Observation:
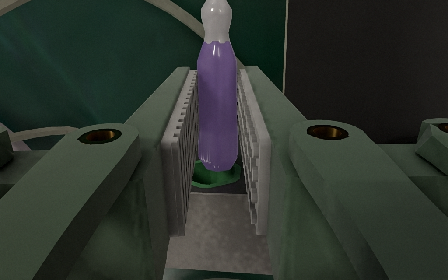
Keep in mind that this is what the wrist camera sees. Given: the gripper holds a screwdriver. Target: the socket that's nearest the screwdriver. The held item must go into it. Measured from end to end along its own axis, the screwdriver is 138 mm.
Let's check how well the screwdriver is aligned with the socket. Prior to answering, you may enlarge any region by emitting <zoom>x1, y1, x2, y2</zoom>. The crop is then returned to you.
<zoom>120, 10, 340, 230</zoom>
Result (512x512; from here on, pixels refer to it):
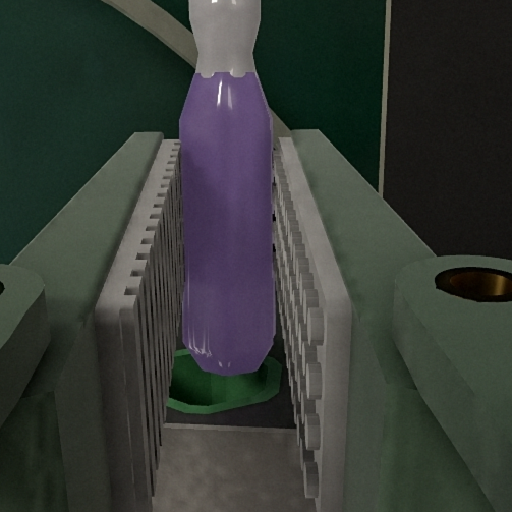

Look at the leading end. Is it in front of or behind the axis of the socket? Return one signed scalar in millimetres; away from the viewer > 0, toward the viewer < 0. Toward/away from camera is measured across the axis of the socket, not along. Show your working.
Leading end at (230, 365), socket at (209, 375)
Gap along the axis ≈ 2.4 mm
Pushed straight in, it lands at (230, 377)
Its miss has a component of 2.4 px toward the viewer
Scale that way ≈ 2.63 px/mm
Offset = 2.4 / 2.63 = 0.9 mm
Final answer: -0.9

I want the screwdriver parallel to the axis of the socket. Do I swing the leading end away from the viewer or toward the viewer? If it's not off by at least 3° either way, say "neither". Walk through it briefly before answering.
If it were straight, the screwdriver would be seen about 64° from end-on
It's seen about 71° from end-on
Its back end leans 71 - 64 = 7° away from the viewer, so its leading end points toward the viewer
Final answer: away
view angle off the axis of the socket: 63°
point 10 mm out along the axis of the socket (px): (207, 322)
